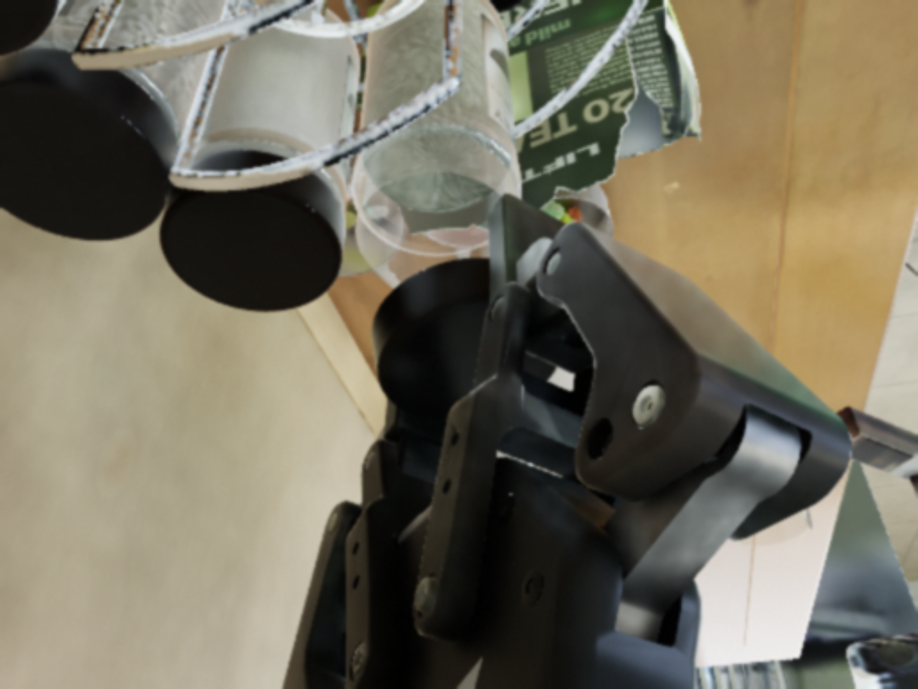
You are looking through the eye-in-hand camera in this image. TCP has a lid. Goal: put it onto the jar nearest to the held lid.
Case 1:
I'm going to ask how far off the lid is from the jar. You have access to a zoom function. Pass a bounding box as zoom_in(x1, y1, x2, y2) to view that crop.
zoom_in(170, 40, 640, 510)
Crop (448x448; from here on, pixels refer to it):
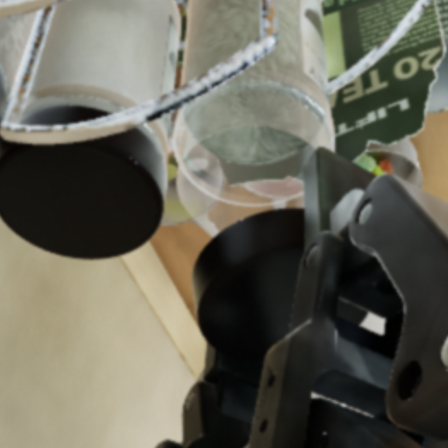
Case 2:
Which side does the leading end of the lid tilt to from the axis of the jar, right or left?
Left
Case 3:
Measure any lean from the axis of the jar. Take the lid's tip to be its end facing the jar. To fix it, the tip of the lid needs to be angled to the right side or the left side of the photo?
It needs to be angled to the right side.
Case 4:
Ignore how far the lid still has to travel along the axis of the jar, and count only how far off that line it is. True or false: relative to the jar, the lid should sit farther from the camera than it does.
False
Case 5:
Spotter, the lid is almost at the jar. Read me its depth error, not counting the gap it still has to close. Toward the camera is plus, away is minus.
-12 mm
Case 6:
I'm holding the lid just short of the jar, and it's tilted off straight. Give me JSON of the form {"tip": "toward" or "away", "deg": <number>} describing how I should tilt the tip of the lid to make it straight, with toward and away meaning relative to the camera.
{"tip": "toward", "deg": 2}
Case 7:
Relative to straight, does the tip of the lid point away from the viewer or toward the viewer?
away
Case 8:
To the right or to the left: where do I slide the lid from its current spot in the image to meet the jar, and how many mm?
To the left, 6 mm
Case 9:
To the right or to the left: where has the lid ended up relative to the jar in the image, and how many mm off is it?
To the right, 6 mm
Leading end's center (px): (278, 272)
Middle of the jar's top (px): (254, 151)
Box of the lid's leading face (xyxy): [191, 206, 363, 328]
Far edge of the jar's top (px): (255, 208)
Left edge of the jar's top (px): (173, 151)
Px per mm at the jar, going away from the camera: 2.9
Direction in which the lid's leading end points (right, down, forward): [-0.18, -0.74, 0.65]
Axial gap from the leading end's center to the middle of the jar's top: 33 mm
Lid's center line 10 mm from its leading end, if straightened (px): (279, 303)
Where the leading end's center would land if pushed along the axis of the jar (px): (276, 183)
